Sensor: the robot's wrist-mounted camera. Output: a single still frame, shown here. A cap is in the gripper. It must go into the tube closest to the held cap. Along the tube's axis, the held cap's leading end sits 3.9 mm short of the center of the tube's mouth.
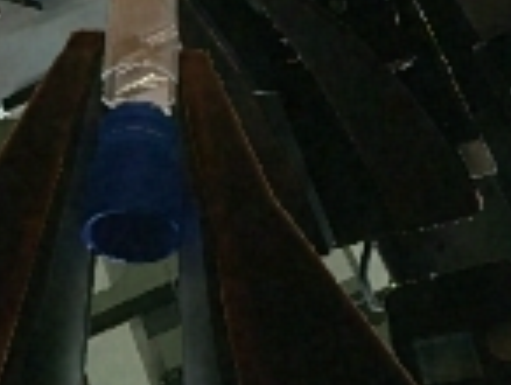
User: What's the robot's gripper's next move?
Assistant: Tilt the cap's rear end 2° to the far side, pivoting on its leading end. Shift the cap 2.1 mm to the near side. Then slide it straight in.
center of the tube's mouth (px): (138, 89)
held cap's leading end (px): (137, 120)
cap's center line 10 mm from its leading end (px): (134, 185)
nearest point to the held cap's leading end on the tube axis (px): (137, 112)
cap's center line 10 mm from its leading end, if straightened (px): (134, 187)
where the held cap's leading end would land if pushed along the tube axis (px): (138, 98)
